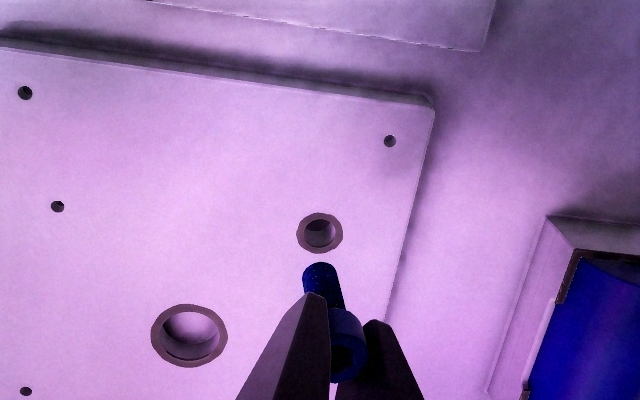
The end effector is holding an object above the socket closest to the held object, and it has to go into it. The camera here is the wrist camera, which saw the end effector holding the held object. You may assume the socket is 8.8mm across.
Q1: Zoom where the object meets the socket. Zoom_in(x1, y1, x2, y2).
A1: zoom_in(200, 100, 450, 350)
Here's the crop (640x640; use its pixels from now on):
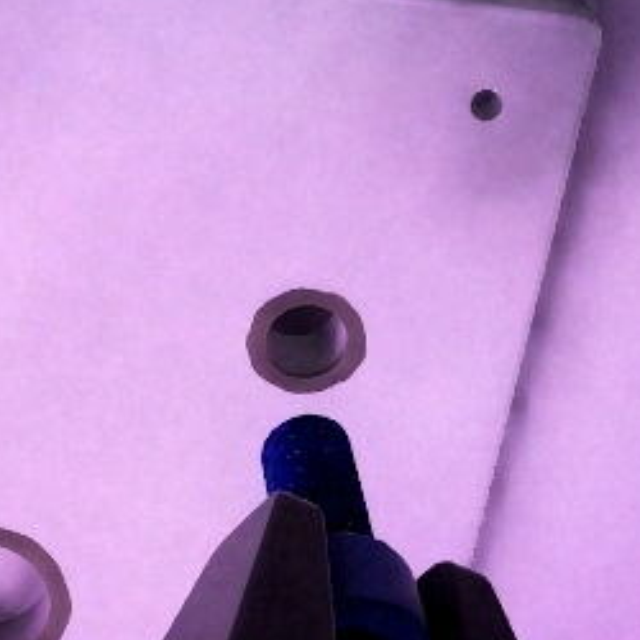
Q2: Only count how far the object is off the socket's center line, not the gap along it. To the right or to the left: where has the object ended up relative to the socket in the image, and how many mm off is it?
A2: To the left, 2.2 mm
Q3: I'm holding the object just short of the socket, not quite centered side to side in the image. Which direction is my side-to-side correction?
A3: Rightward.
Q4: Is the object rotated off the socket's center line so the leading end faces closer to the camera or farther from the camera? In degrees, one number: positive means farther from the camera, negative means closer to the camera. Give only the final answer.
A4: -3
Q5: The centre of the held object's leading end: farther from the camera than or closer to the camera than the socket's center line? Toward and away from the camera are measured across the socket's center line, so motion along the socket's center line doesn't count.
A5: closer
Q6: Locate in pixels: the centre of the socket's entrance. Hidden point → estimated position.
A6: (306, 342)
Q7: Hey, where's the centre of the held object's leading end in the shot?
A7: (305, 448)
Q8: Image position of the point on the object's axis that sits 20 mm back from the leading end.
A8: (331, 590)
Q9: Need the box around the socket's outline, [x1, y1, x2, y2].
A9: [265, 304, 347, 378]
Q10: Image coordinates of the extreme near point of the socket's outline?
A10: (298, 305)
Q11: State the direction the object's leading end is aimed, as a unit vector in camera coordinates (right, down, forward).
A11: [-0.11, -0.47, 0.88]
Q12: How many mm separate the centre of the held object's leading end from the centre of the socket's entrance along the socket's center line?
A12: 30.4 mm
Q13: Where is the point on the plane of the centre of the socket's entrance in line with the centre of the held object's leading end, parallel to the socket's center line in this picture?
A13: (275, 298)
